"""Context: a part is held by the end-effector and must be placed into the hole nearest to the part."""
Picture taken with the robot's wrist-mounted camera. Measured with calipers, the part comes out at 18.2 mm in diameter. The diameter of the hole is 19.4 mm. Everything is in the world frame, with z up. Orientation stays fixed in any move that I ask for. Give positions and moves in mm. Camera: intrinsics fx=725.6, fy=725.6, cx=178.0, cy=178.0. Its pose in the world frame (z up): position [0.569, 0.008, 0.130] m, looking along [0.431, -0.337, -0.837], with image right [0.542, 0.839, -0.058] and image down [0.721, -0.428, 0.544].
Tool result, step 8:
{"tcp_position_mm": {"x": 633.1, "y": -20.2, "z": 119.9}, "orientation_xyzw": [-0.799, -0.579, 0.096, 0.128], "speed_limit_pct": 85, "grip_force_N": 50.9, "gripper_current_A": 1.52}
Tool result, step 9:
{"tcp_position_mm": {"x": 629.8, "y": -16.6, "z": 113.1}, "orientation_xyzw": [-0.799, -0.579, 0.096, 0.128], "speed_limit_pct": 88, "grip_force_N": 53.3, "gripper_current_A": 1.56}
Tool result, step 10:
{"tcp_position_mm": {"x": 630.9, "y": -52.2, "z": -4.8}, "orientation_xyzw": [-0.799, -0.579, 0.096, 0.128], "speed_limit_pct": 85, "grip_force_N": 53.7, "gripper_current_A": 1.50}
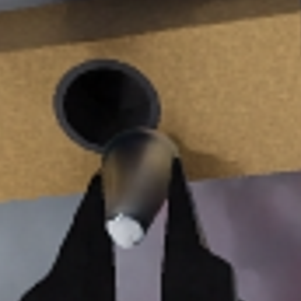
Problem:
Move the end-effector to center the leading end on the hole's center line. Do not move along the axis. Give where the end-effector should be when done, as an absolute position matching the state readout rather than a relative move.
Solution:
{"x": 616.3, "y": -51.8, "z": -4.8}
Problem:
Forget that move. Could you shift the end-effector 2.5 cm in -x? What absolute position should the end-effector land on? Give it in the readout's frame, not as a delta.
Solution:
{"x": 605.9, "y": -52.2, "z": -4.8}
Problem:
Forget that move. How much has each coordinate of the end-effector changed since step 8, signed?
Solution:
{"x": -2.2, "y": -32.0, "z": -124.7}
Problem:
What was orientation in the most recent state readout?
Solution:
[-0.799, -0.579, 0.096, 0.128]
